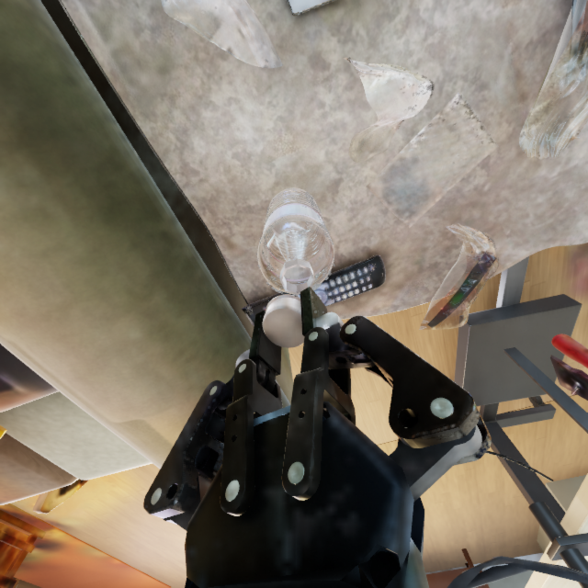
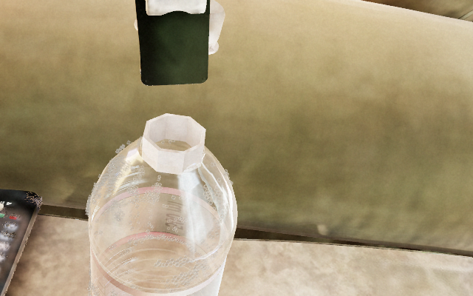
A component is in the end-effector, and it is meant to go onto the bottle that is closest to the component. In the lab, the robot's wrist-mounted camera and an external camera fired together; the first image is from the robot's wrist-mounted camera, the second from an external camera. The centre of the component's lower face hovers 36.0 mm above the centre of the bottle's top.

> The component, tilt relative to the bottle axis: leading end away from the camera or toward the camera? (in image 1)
away
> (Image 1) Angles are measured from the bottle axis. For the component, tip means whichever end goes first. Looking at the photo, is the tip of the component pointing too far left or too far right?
It's pointing too far right.
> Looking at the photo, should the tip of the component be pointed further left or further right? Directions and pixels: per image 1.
It should be pointed further left.
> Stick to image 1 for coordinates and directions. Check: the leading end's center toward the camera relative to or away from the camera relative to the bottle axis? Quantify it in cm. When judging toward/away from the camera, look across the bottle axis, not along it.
0.60 cm away
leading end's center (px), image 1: (289, 316)
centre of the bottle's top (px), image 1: (297, 279)
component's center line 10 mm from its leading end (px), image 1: (285, 325)
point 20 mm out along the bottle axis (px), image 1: (298, 294)
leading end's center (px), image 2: (176, 36)
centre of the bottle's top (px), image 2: (175, 132)
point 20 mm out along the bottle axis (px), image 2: (179, 89)
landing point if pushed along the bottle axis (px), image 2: (168, 118)
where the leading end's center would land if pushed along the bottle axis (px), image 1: (288, 287)
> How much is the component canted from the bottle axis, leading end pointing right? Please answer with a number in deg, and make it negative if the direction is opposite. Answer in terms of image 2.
-9
